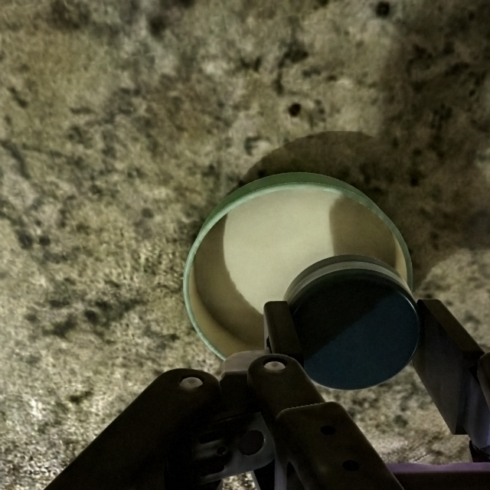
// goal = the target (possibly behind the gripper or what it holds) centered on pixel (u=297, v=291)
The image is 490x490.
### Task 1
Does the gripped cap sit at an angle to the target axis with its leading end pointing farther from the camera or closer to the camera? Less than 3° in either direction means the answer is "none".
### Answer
none
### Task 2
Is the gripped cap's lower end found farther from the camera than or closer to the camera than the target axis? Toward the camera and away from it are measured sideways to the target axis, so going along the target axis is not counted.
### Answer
farther
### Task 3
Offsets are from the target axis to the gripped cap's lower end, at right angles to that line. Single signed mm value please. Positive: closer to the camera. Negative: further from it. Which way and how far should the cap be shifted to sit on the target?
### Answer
5.3
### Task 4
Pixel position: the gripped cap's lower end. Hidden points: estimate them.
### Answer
(345, 312)
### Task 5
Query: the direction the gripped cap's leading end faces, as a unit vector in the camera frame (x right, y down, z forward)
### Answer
[0.01, -0.43, 0.90]
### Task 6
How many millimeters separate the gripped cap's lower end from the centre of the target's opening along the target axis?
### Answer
8.6 mm
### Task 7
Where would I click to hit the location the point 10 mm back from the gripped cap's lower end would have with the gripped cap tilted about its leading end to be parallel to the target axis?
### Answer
(351, 331)
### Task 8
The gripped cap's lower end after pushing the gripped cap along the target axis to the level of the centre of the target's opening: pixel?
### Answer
(341, 297)
